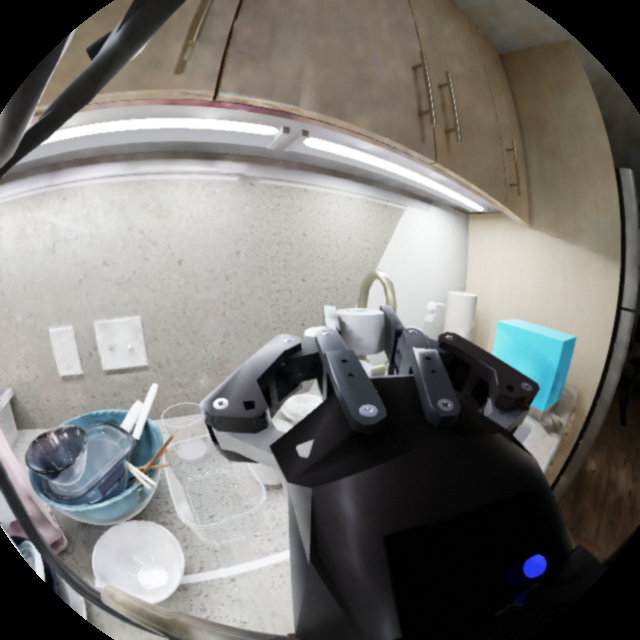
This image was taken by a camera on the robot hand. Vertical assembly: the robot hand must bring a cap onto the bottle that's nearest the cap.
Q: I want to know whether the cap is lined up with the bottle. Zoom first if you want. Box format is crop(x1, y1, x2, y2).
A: crop(280, 280, 410, 410)
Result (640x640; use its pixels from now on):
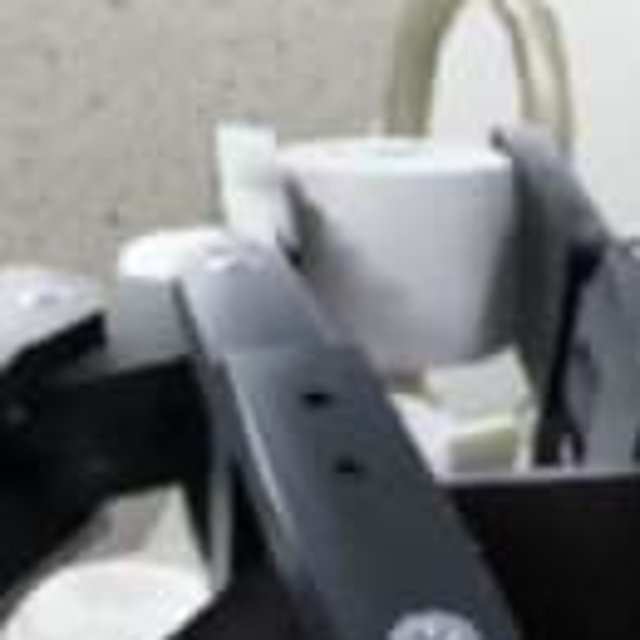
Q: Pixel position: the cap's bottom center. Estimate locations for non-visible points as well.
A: (388,335)
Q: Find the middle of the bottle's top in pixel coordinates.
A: (360,424)
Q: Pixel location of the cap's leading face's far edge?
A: (389,303)
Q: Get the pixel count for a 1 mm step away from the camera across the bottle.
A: 2.7
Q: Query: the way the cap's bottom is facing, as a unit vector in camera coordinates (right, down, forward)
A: [0.00, 0.99, 0.17]
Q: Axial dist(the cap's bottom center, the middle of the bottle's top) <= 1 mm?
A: No
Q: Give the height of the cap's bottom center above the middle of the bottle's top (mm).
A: 17.2 mm
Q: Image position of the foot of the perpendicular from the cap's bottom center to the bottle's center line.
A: (367,307)
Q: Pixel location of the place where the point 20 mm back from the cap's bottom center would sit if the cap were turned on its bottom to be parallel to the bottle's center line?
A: (397,181)
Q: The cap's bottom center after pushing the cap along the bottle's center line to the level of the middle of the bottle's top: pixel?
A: (379,458)
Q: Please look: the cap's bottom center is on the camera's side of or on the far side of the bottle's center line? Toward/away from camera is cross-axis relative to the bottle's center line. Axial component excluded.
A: Camera's side
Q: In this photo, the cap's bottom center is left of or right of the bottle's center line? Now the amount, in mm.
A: Right, 2.9 mm
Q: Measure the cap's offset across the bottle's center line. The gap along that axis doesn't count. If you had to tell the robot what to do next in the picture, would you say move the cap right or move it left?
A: I'd say move it left.
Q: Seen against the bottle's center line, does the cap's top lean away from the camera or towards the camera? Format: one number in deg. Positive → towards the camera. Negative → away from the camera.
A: -3
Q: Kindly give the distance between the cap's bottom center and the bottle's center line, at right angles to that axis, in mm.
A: 11.4 mm
